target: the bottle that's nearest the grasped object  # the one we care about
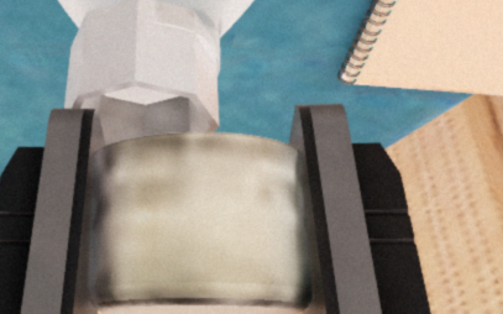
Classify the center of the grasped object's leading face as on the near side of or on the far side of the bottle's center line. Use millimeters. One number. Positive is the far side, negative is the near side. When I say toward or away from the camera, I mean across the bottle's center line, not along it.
-6.4
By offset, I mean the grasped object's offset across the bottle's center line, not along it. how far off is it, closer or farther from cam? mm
closer, 6.4 mm
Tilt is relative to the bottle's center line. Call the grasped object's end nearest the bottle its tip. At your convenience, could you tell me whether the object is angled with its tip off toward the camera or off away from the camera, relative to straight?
Toward
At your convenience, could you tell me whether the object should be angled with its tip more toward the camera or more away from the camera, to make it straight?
Away
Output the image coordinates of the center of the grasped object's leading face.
[195, 161]
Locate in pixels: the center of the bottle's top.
[140, 127]
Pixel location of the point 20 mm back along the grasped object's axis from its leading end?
[199, 301]
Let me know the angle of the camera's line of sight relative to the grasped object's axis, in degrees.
75.7°
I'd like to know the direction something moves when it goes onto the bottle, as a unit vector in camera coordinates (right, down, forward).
[0.02, -0.75, 0.66]
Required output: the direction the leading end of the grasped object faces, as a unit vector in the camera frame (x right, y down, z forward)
[0.01, -0.90, 0.43]
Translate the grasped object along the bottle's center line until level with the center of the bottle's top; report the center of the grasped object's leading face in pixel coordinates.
[194, 105]
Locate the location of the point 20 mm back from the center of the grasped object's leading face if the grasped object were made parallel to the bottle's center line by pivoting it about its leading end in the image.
[199, 292]
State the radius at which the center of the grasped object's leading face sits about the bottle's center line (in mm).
10.9 mm
